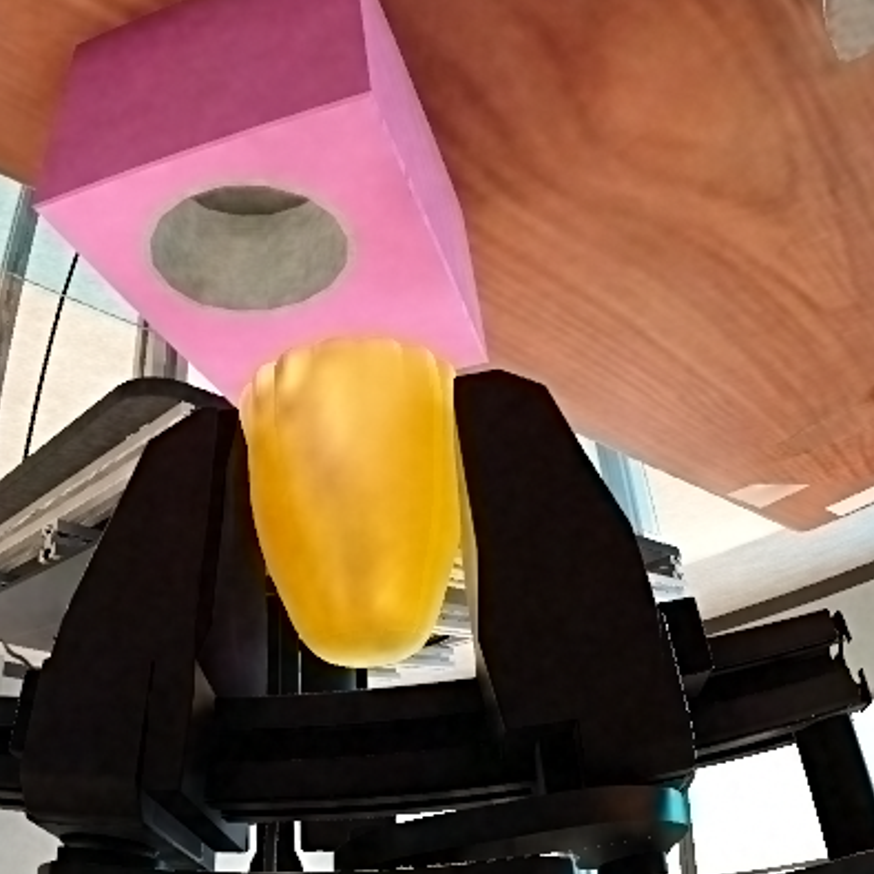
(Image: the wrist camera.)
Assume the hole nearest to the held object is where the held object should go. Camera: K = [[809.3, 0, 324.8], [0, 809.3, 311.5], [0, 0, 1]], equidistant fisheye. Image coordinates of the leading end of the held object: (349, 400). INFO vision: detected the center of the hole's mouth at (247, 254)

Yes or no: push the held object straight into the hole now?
No. Tilt the held object's rear end 5° away from the viewer, pivoting on its leading end. Shift the held object 15 mm to the left and 3 mm away from the viewer. Then slide it straight in.
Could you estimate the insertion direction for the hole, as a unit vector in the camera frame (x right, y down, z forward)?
[-0.04, -0.83, 0.56]
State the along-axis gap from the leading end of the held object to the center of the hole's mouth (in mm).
29
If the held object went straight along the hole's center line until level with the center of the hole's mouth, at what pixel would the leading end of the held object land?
(339, 240)
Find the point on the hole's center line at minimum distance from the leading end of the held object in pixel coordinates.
(244, 412)
